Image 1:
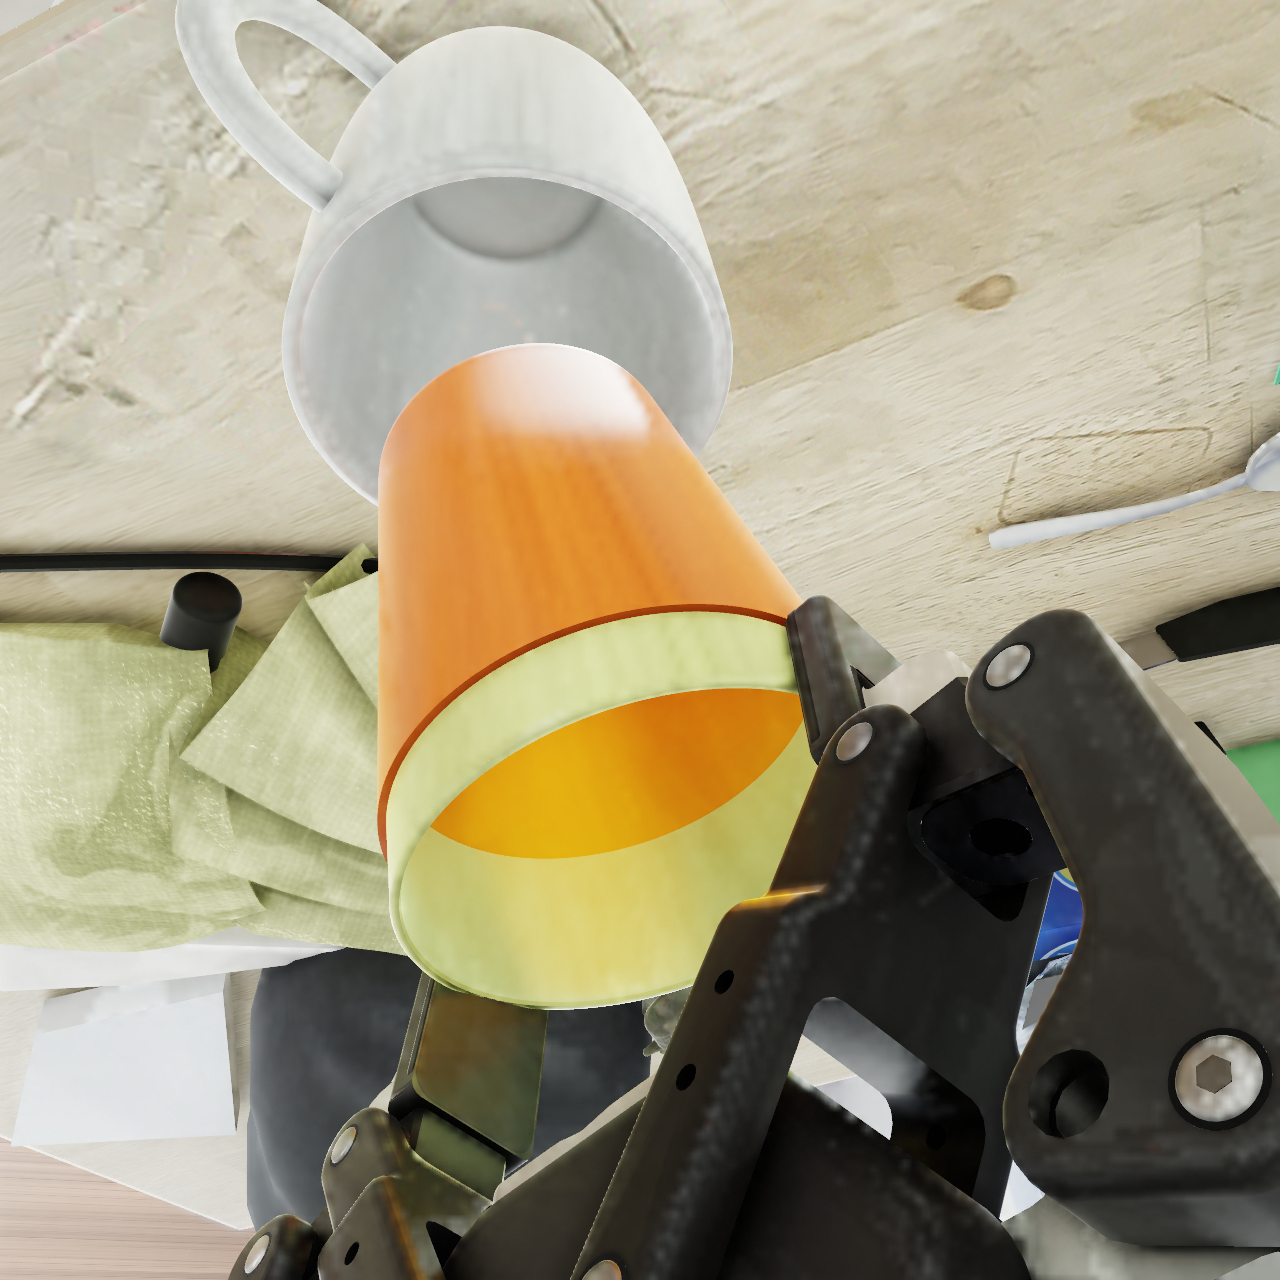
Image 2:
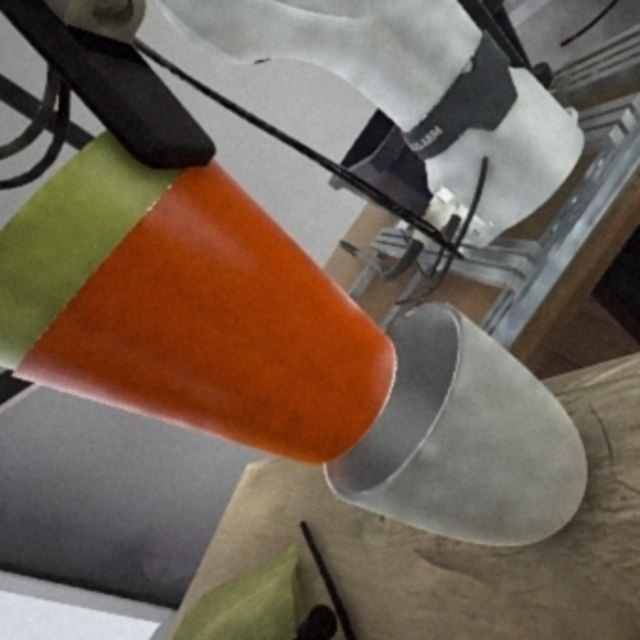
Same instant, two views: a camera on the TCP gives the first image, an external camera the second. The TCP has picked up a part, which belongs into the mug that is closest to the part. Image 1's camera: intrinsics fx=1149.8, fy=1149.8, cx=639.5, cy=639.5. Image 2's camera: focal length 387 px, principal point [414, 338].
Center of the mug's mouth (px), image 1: [512, 380]
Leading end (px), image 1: [524, 468]
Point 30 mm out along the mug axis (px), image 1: [515, 470]
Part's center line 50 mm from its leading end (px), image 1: [579, 631]
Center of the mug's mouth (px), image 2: [385, 390]
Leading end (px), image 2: [344, 394]
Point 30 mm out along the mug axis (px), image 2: [327, 357]
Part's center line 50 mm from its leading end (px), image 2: [234, 327]
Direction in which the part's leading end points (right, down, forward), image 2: [0.63, 0.54, 0.56]
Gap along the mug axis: 1.66 cm
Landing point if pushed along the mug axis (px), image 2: [376, 412]
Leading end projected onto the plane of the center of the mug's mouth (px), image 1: [522, 419]
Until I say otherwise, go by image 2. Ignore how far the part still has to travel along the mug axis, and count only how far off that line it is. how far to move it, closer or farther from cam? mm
farther, 2.2 mm
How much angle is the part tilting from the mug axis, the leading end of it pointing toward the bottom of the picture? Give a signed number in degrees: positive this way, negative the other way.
3
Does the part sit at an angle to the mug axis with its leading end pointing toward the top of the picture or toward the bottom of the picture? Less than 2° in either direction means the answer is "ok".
Down
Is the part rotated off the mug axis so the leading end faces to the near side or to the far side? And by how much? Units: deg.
Far side, 10°
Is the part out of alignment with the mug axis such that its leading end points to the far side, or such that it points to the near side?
Far side
